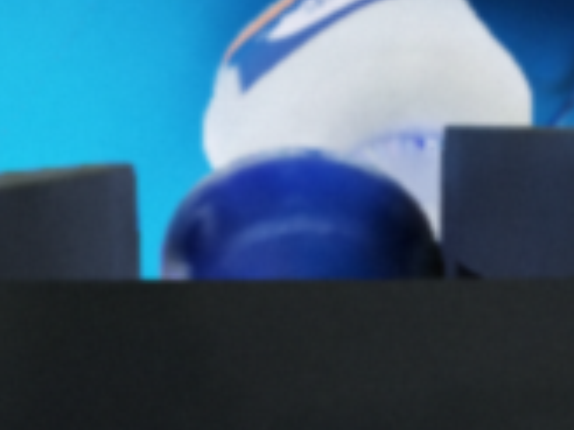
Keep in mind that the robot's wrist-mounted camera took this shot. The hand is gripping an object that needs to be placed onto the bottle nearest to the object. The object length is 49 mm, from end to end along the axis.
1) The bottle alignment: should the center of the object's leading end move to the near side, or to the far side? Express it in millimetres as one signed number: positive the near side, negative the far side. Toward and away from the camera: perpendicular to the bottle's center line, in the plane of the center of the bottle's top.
-4.1
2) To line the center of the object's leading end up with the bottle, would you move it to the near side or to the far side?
far side
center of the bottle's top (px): [420, 207]
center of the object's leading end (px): [300, 266]
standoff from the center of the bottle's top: 20.3 mm
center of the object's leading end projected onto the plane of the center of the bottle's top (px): [292, 193]
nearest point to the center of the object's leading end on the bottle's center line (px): [445, 282]
